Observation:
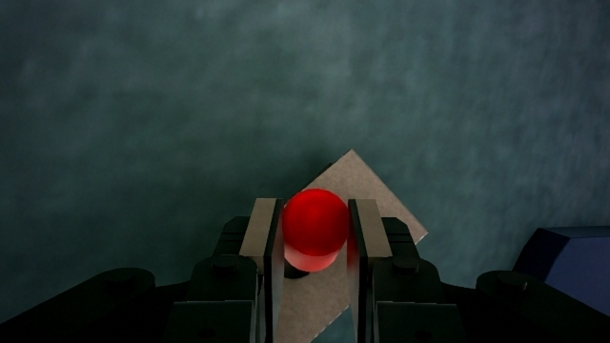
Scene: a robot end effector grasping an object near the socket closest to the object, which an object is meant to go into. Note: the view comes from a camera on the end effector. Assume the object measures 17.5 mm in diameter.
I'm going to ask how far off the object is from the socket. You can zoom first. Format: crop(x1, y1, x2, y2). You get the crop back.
crop(210, 190, 350, 330)
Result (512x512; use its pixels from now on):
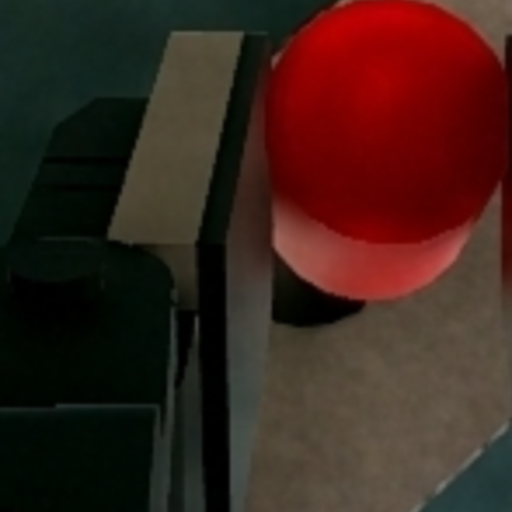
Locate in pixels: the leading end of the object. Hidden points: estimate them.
(367, 193)
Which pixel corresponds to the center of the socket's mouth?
(305, 225)
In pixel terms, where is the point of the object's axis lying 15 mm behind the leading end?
(378, 155)
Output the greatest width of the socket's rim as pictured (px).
202
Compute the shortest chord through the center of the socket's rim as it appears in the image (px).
197
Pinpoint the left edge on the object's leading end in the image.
(257, 193)
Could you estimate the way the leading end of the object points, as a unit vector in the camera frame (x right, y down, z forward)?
[-0.05, 0.30, 0.95]
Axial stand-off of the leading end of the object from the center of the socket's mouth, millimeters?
Hard to tell from nearly end-on: about 10 to 31 mm. A side view would settle it.
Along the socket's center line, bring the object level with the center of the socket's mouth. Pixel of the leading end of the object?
(335, 236)
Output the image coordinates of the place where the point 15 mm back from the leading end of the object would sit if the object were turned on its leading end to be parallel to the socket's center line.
(391, 161)
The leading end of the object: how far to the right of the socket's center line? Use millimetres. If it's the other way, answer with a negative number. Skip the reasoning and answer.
2.8
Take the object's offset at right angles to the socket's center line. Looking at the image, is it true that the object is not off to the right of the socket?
No
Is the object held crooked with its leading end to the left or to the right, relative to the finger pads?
Left
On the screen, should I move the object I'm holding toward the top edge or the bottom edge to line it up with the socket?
top
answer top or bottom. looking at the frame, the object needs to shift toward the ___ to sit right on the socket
top
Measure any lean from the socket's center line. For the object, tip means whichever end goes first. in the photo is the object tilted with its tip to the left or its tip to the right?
right
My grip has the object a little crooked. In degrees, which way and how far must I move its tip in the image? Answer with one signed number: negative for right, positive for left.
4°
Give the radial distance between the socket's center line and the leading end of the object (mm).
2.9
